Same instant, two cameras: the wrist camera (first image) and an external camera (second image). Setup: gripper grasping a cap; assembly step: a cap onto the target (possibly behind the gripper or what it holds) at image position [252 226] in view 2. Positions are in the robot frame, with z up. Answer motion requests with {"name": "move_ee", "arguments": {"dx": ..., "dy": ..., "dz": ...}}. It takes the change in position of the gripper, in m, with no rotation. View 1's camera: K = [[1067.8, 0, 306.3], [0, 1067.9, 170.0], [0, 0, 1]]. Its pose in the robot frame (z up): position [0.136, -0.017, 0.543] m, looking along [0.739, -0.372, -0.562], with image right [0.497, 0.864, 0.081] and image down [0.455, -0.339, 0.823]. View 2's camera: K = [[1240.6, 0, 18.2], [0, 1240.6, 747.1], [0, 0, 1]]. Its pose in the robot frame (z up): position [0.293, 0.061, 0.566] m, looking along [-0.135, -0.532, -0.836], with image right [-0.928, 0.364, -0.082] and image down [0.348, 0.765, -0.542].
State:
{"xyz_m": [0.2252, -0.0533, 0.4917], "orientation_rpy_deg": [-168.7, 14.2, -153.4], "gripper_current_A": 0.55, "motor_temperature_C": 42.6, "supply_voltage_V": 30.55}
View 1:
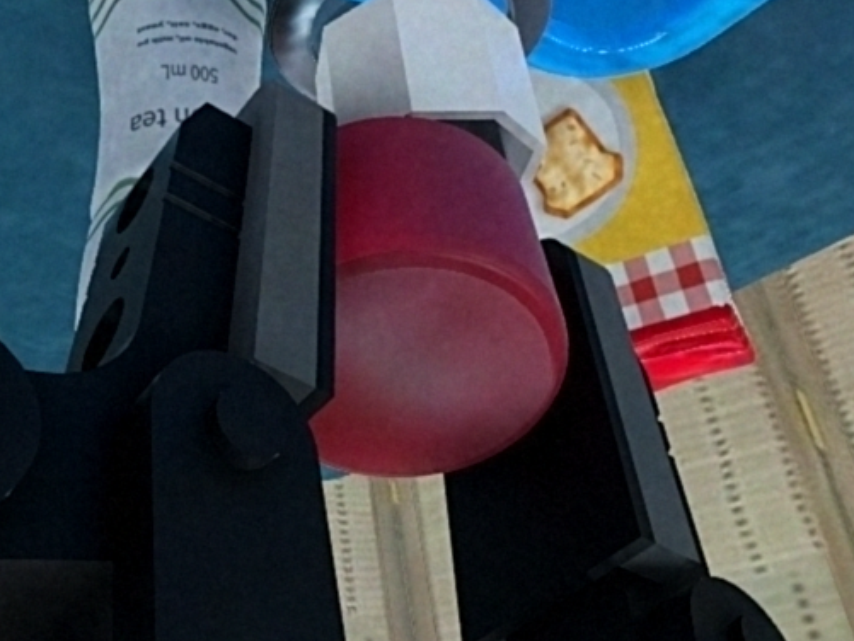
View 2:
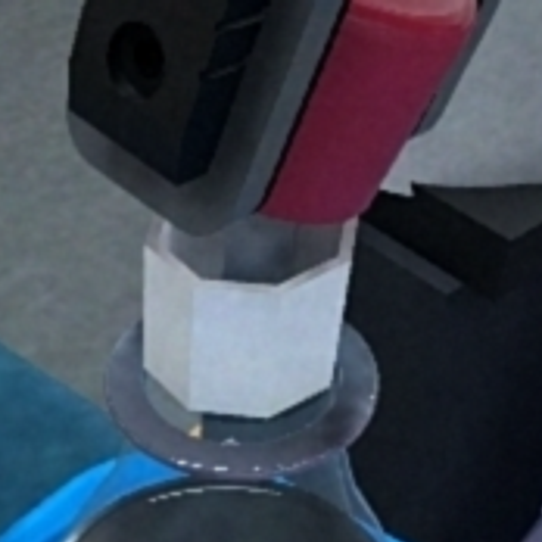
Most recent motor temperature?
42.6 C
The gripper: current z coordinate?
0.4917
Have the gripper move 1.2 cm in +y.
{"name": "move_ee", "arguments": {"dx": 0.0000, "dy": 0.0120, "dz": 0.0000}}
